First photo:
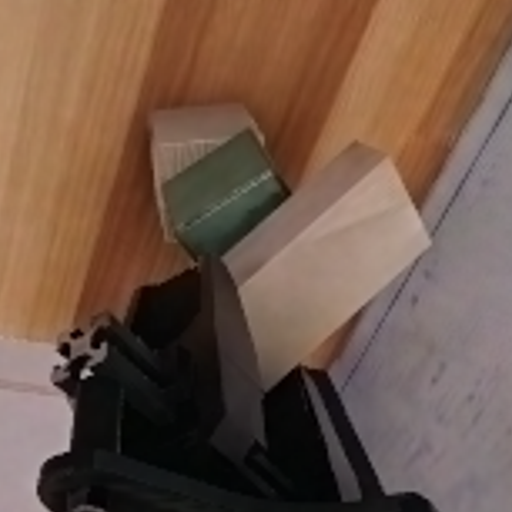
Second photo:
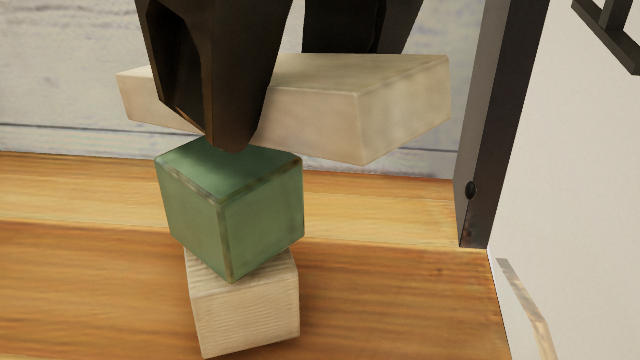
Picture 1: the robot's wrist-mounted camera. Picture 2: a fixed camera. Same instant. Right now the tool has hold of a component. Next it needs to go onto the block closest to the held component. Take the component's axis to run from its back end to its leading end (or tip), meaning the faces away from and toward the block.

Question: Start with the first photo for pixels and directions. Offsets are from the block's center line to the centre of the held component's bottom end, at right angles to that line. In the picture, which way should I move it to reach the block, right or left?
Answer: right
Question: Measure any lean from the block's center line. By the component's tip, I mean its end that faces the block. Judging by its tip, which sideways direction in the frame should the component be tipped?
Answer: Right
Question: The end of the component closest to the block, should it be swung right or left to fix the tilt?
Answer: It should be swung right.
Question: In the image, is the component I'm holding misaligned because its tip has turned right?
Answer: No
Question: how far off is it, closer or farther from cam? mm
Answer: farther, 7.7 mm
